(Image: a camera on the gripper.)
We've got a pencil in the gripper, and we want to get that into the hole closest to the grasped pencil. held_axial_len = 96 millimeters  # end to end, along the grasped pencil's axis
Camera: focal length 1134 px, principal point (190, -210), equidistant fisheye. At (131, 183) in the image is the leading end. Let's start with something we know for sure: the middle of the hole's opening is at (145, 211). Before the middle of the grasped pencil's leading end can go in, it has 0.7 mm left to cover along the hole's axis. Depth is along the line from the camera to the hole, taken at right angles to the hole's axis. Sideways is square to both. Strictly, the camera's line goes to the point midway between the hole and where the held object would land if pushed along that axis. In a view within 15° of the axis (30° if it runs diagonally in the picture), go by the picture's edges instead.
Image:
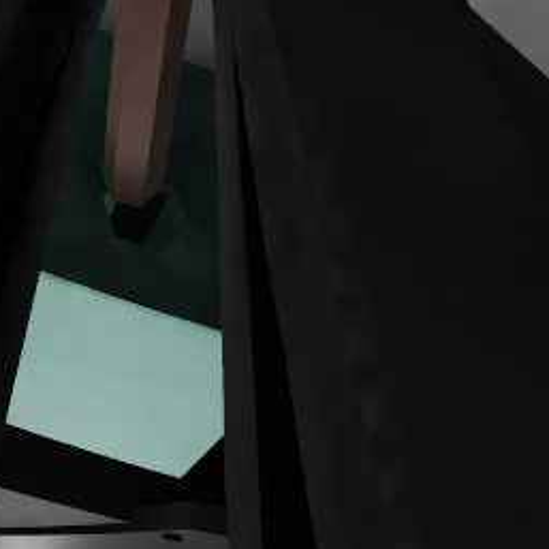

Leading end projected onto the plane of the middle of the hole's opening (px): (130, 186)
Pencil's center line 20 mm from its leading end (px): (145, 84)
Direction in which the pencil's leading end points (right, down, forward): [-0.11, 0.77, 0.63]
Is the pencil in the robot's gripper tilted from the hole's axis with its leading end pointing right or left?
Right
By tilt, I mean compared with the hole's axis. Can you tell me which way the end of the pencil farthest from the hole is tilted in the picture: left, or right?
Left
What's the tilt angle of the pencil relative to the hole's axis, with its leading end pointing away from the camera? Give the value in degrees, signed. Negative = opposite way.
9
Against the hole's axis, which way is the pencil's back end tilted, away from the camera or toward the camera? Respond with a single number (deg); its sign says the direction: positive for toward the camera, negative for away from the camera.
9
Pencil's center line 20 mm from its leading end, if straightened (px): (186, 78)
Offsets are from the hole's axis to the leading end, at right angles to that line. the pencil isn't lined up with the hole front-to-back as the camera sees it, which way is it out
back, away from the camera
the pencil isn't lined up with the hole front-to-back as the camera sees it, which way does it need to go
forward, toward the camera
